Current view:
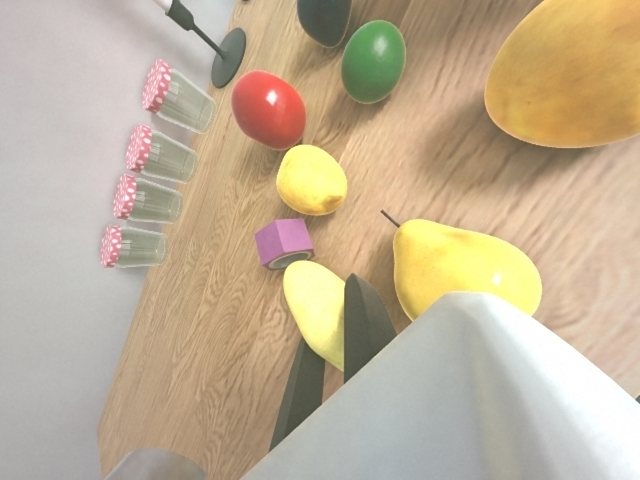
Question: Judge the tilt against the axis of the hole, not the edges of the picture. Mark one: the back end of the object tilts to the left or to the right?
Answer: right
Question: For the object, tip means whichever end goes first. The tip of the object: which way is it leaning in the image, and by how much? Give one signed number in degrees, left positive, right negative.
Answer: 22.2°
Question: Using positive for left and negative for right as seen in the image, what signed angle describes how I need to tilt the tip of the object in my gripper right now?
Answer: -22.2°
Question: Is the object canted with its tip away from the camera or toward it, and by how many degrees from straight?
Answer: Tip away from the camera, 9.6°
